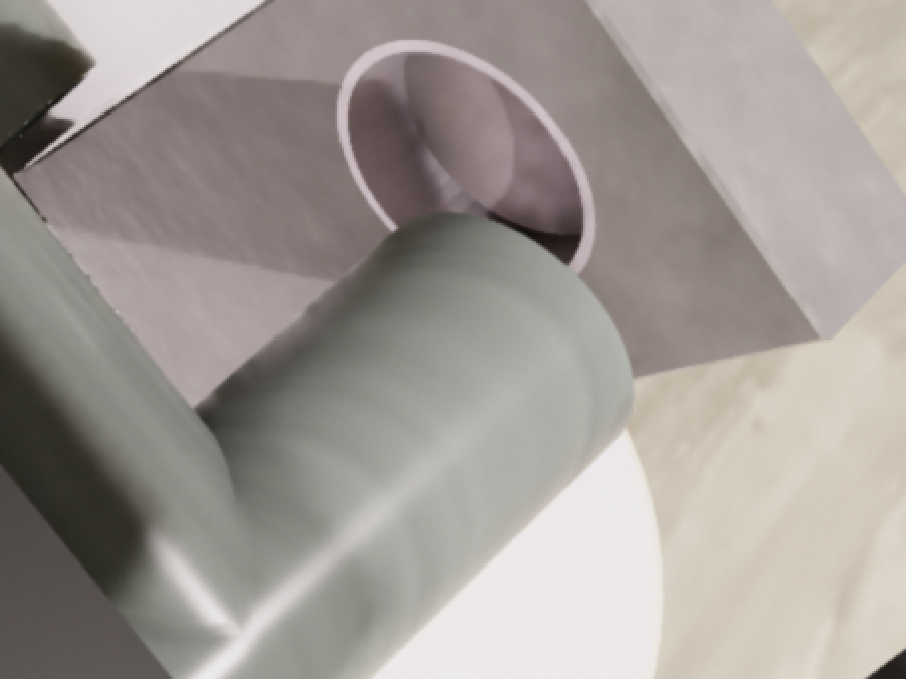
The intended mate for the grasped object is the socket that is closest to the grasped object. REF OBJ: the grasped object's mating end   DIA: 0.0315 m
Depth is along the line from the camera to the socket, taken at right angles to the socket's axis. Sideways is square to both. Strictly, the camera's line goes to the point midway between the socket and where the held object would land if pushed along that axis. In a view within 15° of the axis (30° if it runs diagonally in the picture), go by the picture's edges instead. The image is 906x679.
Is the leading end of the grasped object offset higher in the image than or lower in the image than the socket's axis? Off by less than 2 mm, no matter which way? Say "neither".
lower
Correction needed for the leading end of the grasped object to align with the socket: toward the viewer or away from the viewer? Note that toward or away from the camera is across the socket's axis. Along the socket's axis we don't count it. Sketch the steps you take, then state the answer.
Leading end at [504, 333], socket at [459, 173]
Gap along the axis ≈ 19.0 mm
Pushed straight in, it lands at [614, 226]
Its miss has a component of 69.7 px toward the viewer
Scale that way ≈ 5.81 px/mm
Offset = 69.7 / 5.81 = 12.0 mm
So: away
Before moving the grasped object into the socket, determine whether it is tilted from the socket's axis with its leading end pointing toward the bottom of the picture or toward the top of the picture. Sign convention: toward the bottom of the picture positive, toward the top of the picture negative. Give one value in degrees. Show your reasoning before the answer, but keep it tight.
Leading end at [504, 333]
50 mm back along its center line: [177, 636]
If it were straight, that would be at [183, 642]
The difference has a component of 7.8 px toward the top of the picture
At about 10.33 px/mm, that's 7.8 / 10.33 = 0.8 mm
Its rear end leans asin(0.8 / 50) = 1° that way, so its leading end points toward the bottom of the picture
So: +1
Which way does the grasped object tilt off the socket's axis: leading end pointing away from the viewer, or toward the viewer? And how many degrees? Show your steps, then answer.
Leading end at [504, 333]
50 mm back along its center line: [177, 636]
If it were straight, that would be at [183, 642]
The difference has a component of 0.8 px away from the viewer
At about 3.6 px/mm, that's 0.8 / 3.6 = 0.2 mm
Its rear end leans asin(0.2 / 50) = 0° that way
So: 0 degrees
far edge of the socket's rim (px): [402, 233]
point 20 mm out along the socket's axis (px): [347, 276]
